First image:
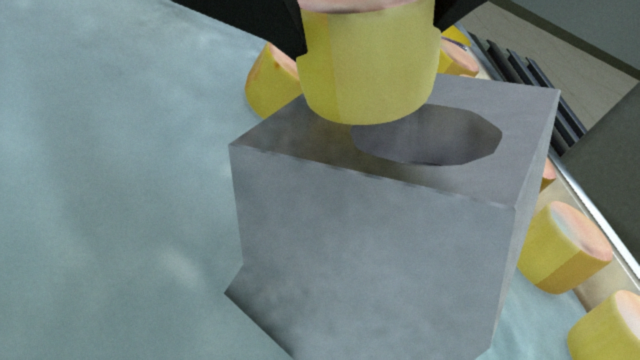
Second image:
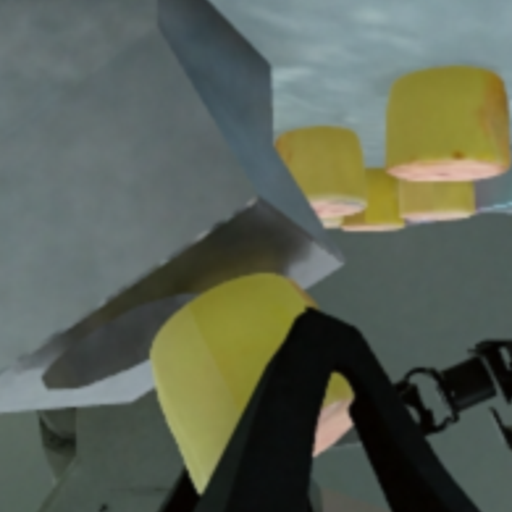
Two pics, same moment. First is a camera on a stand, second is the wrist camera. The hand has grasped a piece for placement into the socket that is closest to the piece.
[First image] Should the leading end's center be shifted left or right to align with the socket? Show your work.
Leading end at [368, 98], socket at [424, 131]
Gap along the axis ≈ 4.2 mm
Pushed straight in, it lands at [368, 111]
Its miss has a component of 56.7 px left
Scale that way ≈ 3.61 px/mm
Offset = 56.7 / 3.61 = 15.7 mm
Answer: Right

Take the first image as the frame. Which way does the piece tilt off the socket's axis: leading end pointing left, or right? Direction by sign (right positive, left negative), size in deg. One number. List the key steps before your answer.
Leading end at [368, 98]
20 mm back along its center line: [364, 31]
If it were straight, that would be at [370, 28]
The difference has a component of 4.8 px left
At about 3.76 px/mm, that's 4.8 / 3.76 = 1.3 mm
Its tail end leans asin(1.3 / 20) = 4° that way, so its leading end points right
Answer: 4

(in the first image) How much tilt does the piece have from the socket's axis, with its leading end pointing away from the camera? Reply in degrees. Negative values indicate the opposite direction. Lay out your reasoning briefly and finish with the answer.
Leading end at [368, 98]
20 mm back along its center line: [364, 31]
If it were straight, that would be at [370, 28]
The difference has a component of 2.6 px towards the camera
At about 1.03 px/mm, that's 2.6 / 1.03 = 2.5 mm
Its tail end leans asin(2.5 / 20) = 7° that way, so its leading end points away from the camera
Answer: 7

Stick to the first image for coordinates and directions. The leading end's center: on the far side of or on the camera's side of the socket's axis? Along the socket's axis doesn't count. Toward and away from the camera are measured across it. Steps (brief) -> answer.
The first image: leading end at [368, 98], socket at [424, 131]
The second image: leading end at [221, 315], socket at [129, 343]
Let g be the gap along the axis, d the offset away from the first image's camera, and s the offset to the right in the first image
s ≈ -15.7 mm
In the first image it looks 8.7 mm out along the axis: 0.9 g + 0.43 d + 0.03 s = 8.7
In the second image it looks 19.9 mm across the axis (right is positive): 0.69 d - 0.72 s = 19.9
Solving: g = 4.2 mm, d = 12.5 mm
Answer: Far side
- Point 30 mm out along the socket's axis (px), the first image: [433, 18]
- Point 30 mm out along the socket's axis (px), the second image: [191, 474]
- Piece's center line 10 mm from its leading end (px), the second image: [240, 354]
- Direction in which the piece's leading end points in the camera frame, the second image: [-0.45, -0.76, 0.48]
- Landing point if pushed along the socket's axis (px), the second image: [212, 299]
